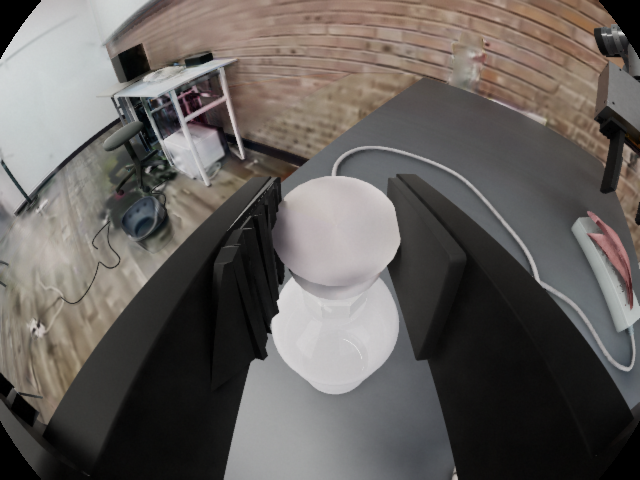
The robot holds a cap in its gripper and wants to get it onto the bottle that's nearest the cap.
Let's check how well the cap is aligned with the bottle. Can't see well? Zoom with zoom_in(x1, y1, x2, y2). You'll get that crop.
zoom_in(250, 180, 410, 340)
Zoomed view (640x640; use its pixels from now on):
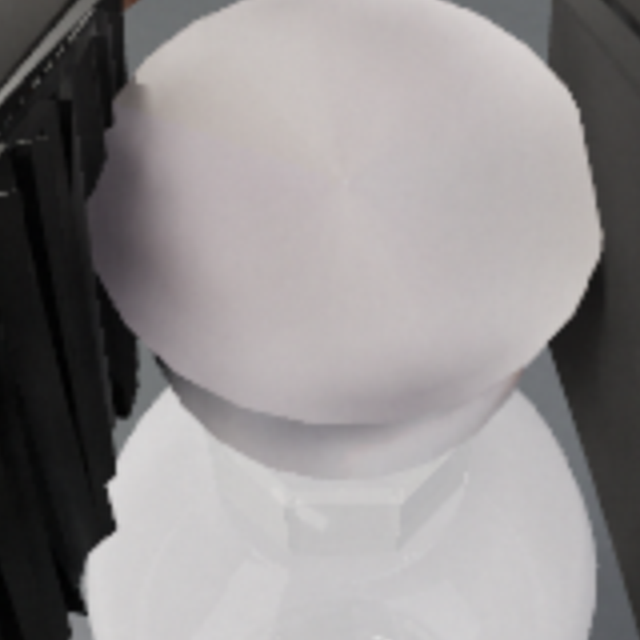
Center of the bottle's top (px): [339, 380]
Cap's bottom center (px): [343, 289]
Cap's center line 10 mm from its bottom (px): [344, 224]
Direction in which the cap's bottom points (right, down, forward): [0.05, 0.50, 0.87]
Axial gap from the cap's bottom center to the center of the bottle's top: 15 mm
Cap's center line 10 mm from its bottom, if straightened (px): [342, 210]
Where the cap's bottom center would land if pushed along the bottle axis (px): [343, 381]
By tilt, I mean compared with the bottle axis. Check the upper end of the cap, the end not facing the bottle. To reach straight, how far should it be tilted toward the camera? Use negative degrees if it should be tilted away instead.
-7°
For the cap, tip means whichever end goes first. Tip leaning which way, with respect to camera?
Away from the camera.
